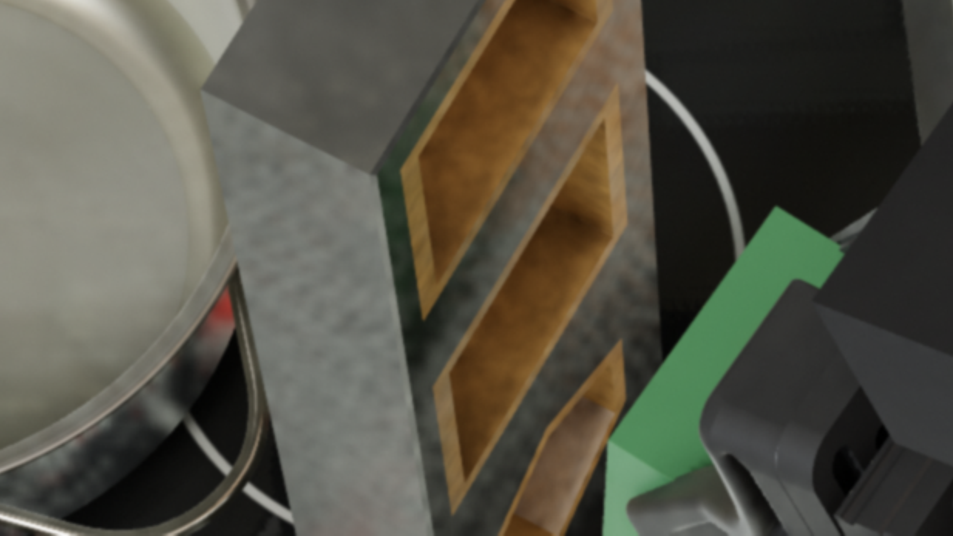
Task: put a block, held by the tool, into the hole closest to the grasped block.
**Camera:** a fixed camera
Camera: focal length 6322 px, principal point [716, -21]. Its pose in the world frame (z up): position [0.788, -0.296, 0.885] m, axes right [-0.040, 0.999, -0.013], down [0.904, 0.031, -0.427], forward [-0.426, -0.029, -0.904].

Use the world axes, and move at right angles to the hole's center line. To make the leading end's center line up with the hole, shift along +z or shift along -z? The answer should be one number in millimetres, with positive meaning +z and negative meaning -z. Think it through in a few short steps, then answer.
Move toward the bottom of the picture ≈ 0.5 mm, along [0.85, -0.42, -0.32]
Move to the far side ≈ 3.4 mm, along [-0.29, 0.14, -0.95]
z: 0.5 × -0.32 + 3.4 × -0.95 = -3.4 mm
=> -3.4

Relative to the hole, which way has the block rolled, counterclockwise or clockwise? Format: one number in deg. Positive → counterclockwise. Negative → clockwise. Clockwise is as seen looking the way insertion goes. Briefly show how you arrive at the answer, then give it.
Across its leading end, its midline runs from [604, 492] to [769, 261]
Matched to the hole, that would run from [604, 493] to [769, 260]
So it's rolled about 1° clockwise
=> -1

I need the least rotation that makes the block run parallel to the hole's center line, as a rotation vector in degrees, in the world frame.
[2, -1, 5]

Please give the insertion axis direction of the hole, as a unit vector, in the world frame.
[-0.45, -0.90, 0.00]

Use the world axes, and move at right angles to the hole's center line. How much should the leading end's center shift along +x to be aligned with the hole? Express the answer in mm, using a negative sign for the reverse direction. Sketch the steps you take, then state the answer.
Move toward the bottom of the picture ≈ 0.5 mm, along [0.85, -0.42, -0.32]
Move to the far side ≈ 3.4 mm, along [-0.29, 0.14, -0.95]
x: 0.5 × 0.85 + 3.4 × -0.29 = -0.6 mm
=> -0.6

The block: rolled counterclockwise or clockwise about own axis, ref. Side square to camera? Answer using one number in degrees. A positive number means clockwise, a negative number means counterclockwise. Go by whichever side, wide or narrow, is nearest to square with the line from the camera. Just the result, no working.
19

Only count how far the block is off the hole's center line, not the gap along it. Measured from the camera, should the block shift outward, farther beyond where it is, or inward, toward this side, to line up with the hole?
Outward
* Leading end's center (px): [687, 376]
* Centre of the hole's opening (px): [533, 302]
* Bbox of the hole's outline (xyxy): [449, 116, 613, 483]
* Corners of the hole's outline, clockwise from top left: [604, 116], [613, 236], [464, 483], [449, 373]
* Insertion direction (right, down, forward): [-0.88, -0.43, 0.22]
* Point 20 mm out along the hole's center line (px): [670, 371]
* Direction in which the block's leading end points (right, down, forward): [-0.83, -0.51, 0.20]
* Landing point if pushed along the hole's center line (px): [530, 296]
